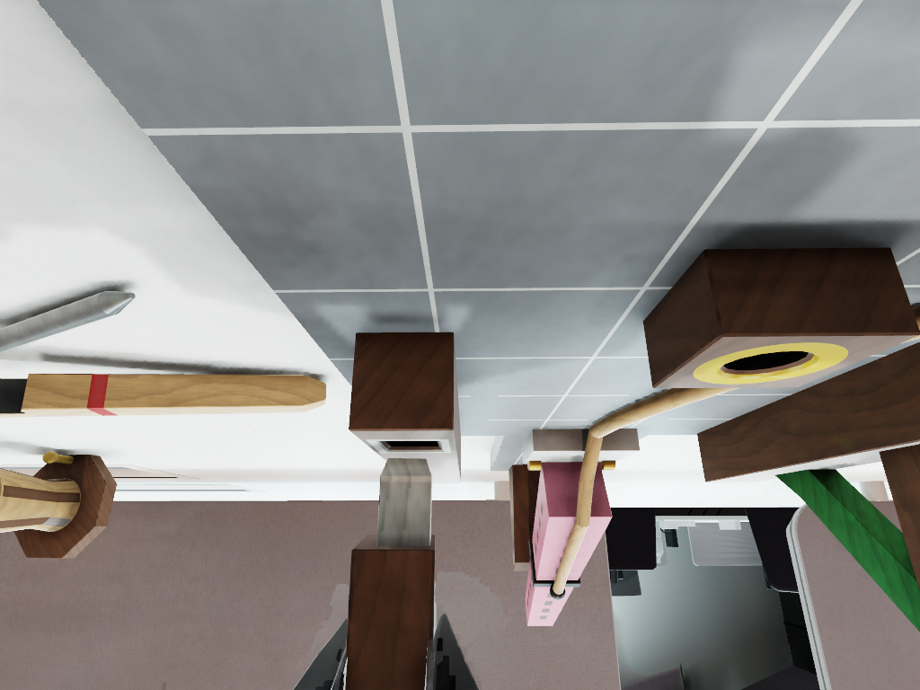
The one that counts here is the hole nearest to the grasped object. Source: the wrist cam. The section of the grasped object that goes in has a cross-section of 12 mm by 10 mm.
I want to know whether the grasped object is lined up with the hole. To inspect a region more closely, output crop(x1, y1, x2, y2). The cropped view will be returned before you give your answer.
crop(240, 350, 580, 690)
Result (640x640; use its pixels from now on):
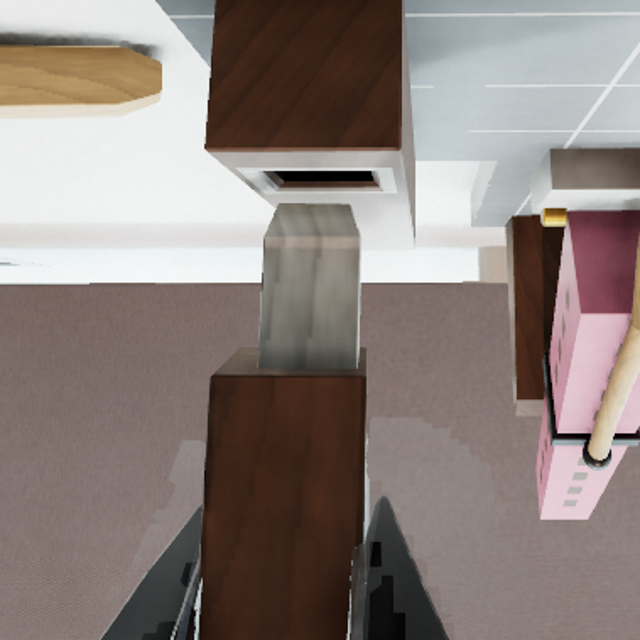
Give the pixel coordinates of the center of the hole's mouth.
[323, 181]
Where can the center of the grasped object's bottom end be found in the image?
[316, 204]
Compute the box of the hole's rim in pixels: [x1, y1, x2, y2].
[260, 171, 378, 190]
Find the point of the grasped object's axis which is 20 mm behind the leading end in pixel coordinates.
[309, 400]
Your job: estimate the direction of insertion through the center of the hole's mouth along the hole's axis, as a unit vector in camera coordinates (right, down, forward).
[0.00, -0.94, 0.35]
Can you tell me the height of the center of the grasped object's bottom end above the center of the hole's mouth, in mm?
2.1 mm
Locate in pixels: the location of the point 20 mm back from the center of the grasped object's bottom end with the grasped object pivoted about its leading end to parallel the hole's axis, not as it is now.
[309, 403]
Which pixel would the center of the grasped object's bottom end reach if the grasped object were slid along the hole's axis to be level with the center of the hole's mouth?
[317, 184]
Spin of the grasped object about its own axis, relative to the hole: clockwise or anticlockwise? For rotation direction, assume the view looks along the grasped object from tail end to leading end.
Clockwise
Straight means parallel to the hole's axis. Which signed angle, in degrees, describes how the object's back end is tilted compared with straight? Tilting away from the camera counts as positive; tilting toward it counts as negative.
+6.5°
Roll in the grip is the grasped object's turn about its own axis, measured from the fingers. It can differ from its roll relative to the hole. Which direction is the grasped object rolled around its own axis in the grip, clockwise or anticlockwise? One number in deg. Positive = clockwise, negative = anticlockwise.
1.5
